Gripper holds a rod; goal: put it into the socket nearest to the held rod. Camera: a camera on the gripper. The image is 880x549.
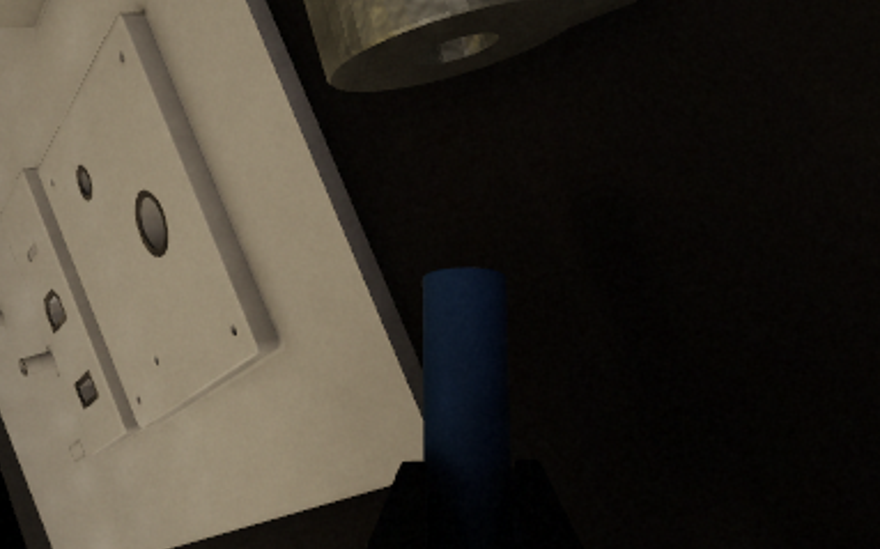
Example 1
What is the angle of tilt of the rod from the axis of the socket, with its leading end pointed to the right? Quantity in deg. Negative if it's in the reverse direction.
14

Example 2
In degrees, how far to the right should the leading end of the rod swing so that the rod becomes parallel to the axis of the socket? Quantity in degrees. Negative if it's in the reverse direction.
-14

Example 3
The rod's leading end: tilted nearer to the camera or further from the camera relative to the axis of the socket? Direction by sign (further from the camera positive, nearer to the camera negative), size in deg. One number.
17

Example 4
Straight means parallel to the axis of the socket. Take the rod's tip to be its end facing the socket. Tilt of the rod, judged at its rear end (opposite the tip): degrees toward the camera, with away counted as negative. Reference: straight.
17°

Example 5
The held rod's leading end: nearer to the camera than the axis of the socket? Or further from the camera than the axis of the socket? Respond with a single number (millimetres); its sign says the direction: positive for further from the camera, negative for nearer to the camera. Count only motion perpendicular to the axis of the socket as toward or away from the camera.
-0.6

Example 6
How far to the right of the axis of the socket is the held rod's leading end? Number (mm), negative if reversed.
-8.8

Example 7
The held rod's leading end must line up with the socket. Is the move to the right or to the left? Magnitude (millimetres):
right, 8.8 mm

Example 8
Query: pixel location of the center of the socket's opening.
(456,49)

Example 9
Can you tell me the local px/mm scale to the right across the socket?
5.9

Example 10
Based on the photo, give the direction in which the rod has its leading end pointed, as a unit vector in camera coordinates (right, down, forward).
[-0.02, -0.98, 0.20]

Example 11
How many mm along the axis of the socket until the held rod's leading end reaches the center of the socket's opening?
36.6 mm

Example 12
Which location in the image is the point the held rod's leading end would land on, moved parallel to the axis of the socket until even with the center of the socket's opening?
(406,63)

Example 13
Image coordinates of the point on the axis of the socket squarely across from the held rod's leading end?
(513,257)

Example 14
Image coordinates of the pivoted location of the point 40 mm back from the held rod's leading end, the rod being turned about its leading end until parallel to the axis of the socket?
(525,489)
